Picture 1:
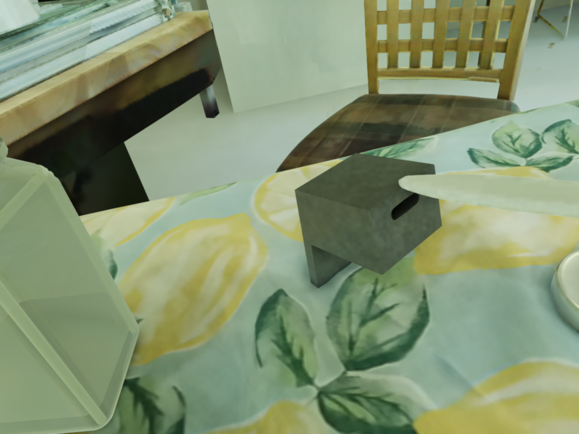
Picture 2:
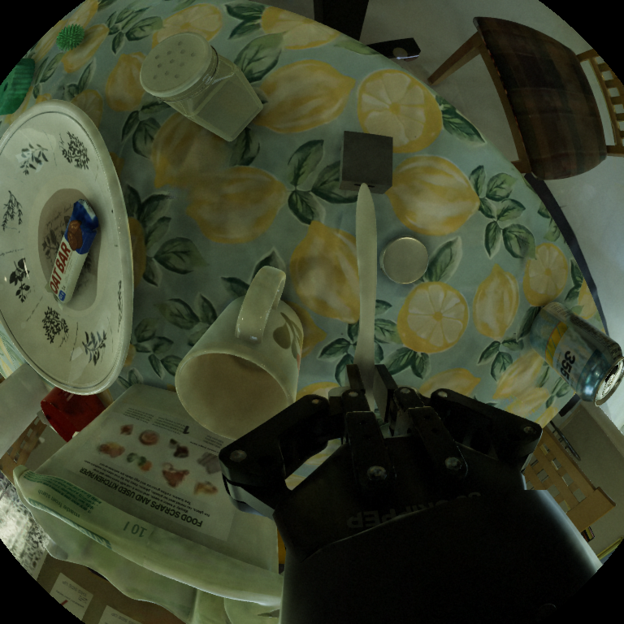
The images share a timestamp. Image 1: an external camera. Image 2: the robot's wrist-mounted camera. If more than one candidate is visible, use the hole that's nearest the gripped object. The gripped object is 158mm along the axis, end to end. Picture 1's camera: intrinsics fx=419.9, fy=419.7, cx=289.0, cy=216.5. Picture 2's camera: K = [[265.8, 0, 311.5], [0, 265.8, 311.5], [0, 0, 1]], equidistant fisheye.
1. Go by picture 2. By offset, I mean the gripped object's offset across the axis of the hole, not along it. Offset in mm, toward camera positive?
9.8 mm
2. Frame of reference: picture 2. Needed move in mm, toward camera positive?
-9.8 mm
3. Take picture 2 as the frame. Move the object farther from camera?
Yes
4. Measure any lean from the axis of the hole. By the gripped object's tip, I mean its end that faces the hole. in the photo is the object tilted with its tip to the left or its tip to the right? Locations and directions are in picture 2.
left
